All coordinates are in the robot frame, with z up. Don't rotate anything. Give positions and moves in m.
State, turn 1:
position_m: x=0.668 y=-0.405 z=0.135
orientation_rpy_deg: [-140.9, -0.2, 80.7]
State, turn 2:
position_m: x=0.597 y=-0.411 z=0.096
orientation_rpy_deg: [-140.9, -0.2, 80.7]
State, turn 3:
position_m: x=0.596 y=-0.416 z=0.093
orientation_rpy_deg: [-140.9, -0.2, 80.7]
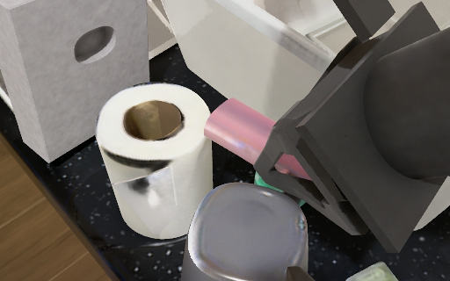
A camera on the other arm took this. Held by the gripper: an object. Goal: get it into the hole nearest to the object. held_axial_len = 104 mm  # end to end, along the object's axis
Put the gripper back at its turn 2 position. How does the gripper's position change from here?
x=0.001 y=0.005 z=0.003

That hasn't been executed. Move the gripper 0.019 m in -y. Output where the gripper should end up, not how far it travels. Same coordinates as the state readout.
x=0.596 y=-0.435 z=0.093
